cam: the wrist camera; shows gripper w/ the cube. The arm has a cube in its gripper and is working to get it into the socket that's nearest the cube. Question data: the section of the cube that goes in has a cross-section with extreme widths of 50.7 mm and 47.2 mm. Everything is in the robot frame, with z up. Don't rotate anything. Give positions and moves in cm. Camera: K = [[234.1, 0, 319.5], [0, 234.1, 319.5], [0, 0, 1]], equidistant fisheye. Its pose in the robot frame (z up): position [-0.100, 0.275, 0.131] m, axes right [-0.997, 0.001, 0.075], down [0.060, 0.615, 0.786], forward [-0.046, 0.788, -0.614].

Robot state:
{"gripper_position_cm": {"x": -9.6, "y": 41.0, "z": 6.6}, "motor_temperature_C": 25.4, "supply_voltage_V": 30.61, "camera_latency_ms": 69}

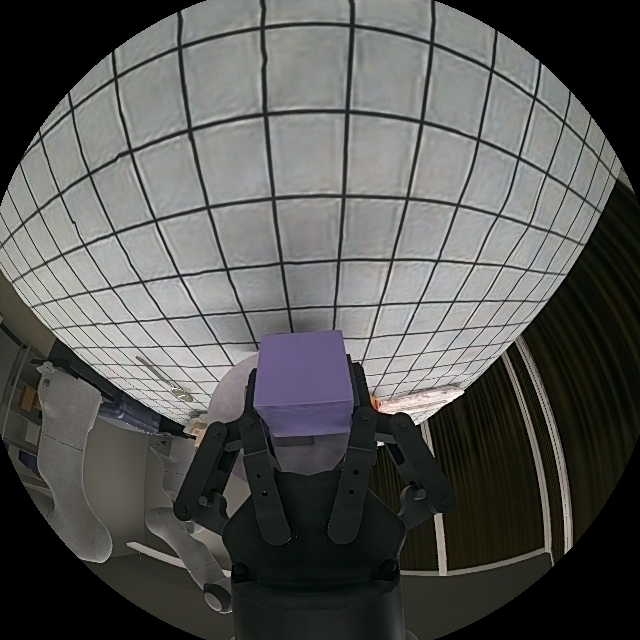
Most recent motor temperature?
25.4 C
